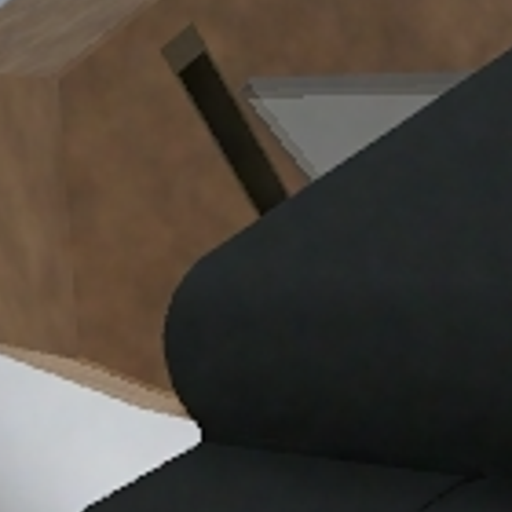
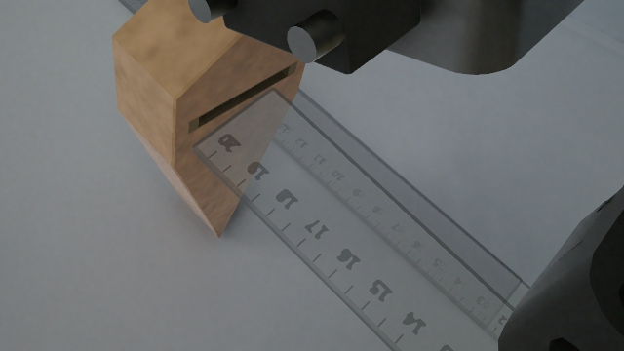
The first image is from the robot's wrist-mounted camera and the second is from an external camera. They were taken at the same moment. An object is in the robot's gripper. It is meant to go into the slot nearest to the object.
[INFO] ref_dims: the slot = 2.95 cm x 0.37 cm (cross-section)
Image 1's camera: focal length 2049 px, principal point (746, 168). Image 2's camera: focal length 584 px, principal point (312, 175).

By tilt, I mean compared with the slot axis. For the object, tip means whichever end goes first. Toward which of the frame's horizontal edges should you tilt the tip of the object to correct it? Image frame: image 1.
Toward the top edge
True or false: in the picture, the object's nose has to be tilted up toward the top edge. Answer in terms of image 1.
True
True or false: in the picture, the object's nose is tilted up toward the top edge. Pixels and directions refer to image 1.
False
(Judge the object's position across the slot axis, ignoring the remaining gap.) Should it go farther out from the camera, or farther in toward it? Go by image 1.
Farther in toward the camera, 6.3 mm.
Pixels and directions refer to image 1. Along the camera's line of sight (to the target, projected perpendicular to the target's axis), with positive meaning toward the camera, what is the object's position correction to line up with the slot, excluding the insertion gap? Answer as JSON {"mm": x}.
{"mm": 6.3}
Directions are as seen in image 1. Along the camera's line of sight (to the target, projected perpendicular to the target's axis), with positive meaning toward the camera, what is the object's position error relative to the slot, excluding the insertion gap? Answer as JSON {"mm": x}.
{"mm": -6.3}
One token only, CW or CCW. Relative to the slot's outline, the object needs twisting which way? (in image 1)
CW
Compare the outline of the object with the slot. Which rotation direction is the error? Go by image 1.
Counterclockwise
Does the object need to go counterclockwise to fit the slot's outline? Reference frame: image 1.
No
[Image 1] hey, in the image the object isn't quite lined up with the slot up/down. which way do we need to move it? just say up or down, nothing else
down
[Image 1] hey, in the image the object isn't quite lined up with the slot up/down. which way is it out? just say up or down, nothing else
up
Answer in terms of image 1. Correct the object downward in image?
Yes
